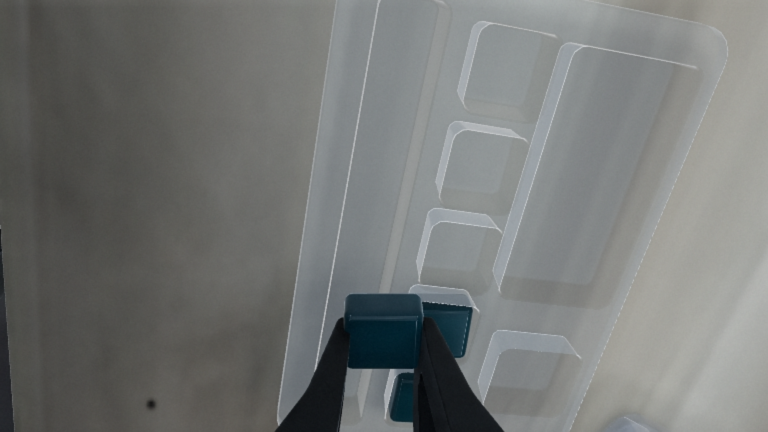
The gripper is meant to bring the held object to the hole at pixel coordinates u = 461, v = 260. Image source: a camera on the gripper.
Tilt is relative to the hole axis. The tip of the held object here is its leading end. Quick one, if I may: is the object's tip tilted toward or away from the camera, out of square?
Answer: Toward
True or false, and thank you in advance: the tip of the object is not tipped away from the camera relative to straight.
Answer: True
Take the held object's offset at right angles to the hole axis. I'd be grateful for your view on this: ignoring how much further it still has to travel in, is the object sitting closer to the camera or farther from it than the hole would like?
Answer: farther
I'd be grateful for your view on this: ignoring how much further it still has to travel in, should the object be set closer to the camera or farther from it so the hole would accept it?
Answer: closer
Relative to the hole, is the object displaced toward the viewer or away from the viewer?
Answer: Away from the viewer
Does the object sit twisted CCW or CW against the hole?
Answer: It sits twisted 10° CCW.
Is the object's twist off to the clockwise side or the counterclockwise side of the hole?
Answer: counterclockwise
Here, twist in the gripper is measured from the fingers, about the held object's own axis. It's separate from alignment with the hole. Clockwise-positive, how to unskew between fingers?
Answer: +5°
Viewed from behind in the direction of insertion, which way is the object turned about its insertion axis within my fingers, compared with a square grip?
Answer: Anticlockwise
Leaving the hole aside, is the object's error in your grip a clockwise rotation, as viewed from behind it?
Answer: No
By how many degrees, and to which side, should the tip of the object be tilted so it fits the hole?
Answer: 6° to the left
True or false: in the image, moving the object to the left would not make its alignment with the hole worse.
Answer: False
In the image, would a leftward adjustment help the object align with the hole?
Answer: No
